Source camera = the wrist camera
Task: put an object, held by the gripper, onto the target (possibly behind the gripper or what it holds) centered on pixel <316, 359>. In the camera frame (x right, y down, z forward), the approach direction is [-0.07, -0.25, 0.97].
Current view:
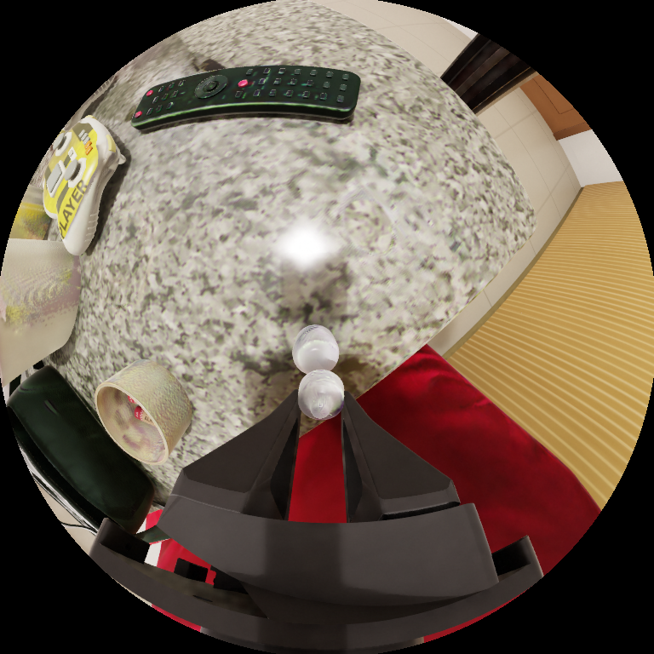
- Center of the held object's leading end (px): (321, 388)
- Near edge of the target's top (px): (315, 345)
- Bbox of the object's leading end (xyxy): [299, 368, 343, 406]
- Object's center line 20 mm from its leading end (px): (320, 411)
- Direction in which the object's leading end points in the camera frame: [0.01, -0.25, 0.97]
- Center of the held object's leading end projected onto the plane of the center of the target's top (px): (319, 370)
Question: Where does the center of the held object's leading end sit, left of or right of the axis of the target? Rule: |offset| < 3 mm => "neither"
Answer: neither
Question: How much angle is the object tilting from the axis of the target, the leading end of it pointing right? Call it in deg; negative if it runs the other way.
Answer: 5
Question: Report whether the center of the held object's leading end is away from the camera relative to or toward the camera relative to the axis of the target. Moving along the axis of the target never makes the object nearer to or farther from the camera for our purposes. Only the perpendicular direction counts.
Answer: Away
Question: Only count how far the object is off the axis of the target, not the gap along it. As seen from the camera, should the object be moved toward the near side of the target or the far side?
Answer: near
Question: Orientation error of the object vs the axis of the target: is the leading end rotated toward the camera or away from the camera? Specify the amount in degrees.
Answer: Away, 1 degree
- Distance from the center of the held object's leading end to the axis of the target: 7.4 mm
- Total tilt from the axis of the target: 5 degrees
